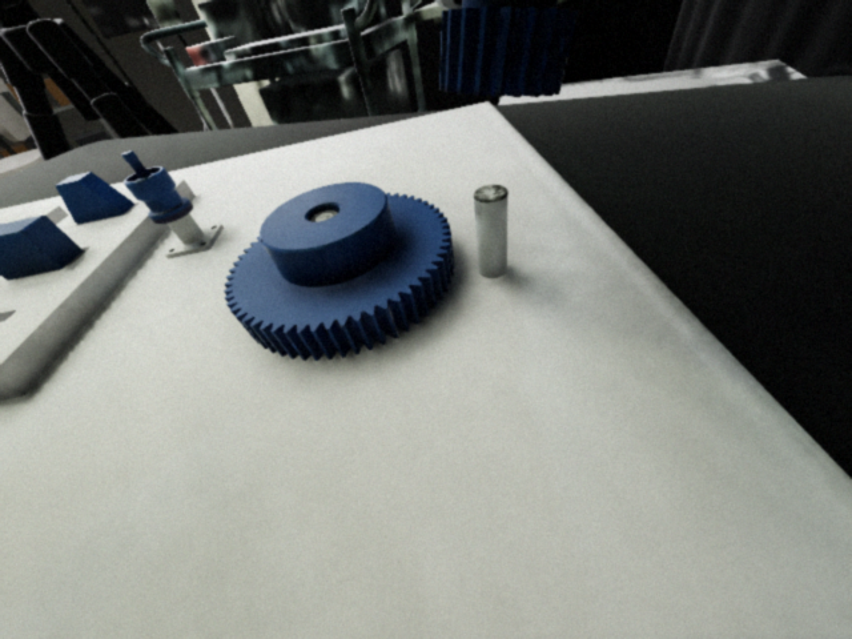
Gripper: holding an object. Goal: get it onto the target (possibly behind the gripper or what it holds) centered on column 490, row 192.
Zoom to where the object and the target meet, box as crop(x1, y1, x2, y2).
crop(310, 0, 620, 310)
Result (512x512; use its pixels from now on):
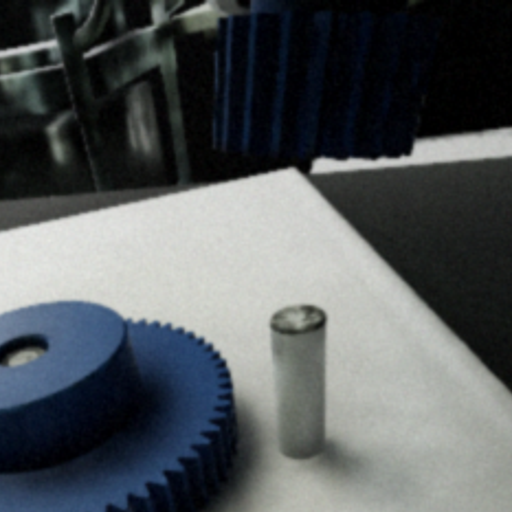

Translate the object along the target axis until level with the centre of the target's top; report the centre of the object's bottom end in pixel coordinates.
(311, 312)

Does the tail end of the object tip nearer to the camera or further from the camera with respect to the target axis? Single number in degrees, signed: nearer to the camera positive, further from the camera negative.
-8.1

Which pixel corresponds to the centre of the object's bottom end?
(310, 148)

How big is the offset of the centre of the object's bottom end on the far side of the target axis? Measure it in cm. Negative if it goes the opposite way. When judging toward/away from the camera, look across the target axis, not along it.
0.1

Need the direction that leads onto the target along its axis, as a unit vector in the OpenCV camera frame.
[0.16, 0.68, 0.71]

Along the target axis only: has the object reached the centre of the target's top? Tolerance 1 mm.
No

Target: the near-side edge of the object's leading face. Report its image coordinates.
(314, 160)

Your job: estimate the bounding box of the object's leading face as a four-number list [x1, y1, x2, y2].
[213, 139, 412, 160]

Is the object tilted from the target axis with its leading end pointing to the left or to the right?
Left

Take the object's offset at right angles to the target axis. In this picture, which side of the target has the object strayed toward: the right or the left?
It has strayed toward the right.

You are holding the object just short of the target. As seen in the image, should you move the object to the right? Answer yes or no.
No

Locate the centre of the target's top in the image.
(297, 316)
